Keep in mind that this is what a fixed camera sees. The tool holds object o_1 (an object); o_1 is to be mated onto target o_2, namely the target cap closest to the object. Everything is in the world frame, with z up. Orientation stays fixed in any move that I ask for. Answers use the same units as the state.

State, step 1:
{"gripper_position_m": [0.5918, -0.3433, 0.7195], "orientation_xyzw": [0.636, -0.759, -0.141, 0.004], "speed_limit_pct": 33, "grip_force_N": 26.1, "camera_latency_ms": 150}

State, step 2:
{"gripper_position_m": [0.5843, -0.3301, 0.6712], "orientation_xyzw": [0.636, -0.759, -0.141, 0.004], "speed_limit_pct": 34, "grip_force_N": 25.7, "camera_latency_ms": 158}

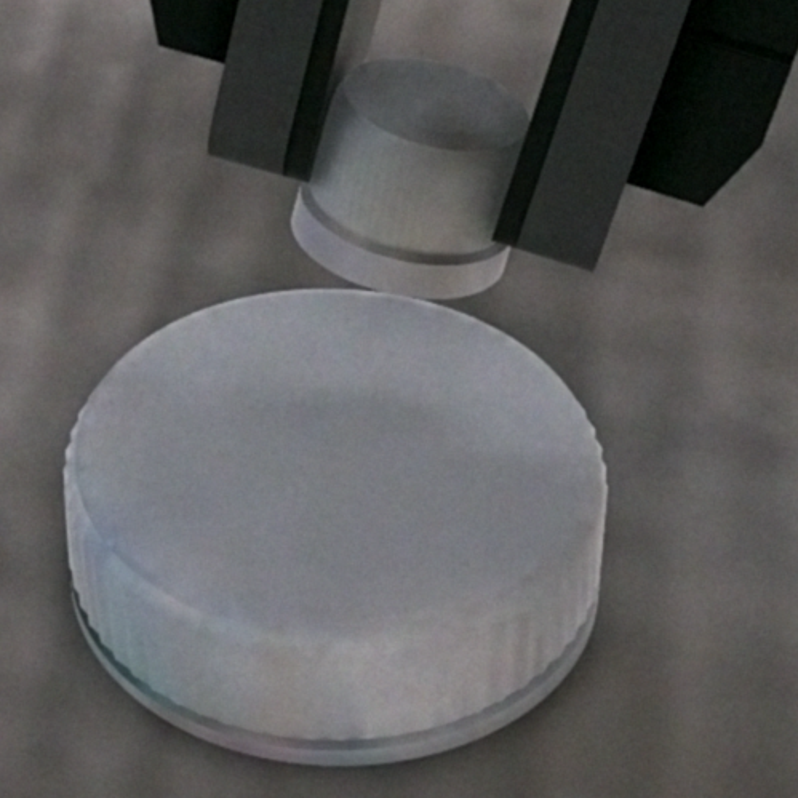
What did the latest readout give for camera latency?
158 ms

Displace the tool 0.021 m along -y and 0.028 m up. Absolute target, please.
[0.5843, -0.3511, 0.6992]

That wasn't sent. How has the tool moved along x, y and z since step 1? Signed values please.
[-0.0075, 0.0132, -0.0483]
